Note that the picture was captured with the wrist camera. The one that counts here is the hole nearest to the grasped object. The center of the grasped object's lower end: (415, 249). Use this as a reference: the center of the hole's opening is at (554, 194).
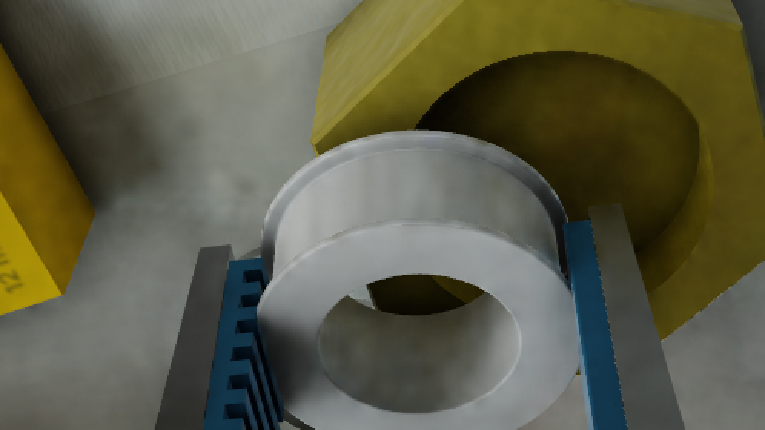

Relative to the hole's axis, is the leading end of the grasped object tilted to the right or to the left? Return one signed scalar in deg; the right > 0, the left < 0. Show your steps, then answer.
Leading end at (415, 249)
10 mm back along its center line: (417, 310)
If it were straight, that would be at (415, 298)
The difference has a component of 0.9 px to the right
At about 8.89 px/mm, that's 0.9 / 8.89 = 0.1 mm
Its back end leans asin(0.1 / 10) = 1° that way, so its leading end points to the left
=> -1
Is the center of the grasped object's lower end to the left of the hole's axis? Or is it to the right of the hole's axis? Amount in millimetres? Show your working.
Leading end at (415, 249), hole at (554, 194)
Gap along the axis ≈ 4.0 mm
Pushed straight in, it lands at (415, 231)
Its miss has a component of 140.6 px to the left
Scale that way ≈ 8.36 px/mm
Offset = 140.6 / 8.36 = 16.8 mm
=> left, 16.8 mm
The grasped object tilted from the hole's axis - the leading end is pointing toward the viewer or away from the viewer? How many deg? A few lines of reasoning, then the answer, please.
Leading end at (415, 249)
10 mm back along its center line: (417, 310)
If it were straight, that would be at (415, 298)
The difference has a component of 13.6 px away from the viewer
At about 7.36 px/mm, that's 13.6 / 7.36 = 1.8 mm
Its back end leans asin(1.8 / 10) = 10° that way, so its leading end points toward the viewer
=> toward, 10°
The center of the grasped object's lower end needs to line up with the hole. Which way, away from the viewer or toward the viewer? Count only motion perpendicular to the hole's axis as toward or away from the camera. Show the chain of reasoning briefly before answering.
Leading end at (415, 249), hole at (554, 194)
Gap along the axis ≈ 4.0 mm
Pushed straight in, it lands at (415, 231)
Its miss has a component of 27.6 px away from the viewer
Scale that way ≈ 7.13 px/mm
Offset = 27.6 / 7.13 = 3.9 mm
=> toward
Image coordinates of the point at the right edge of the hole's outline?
(713, 183)
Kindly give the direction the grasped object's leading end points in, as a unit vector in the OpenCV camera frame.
[0.00, -0.61, 0.79]
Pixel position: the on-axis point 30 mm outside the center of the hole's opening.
(578, 348)
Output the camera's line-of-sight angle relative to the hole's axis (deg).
31°
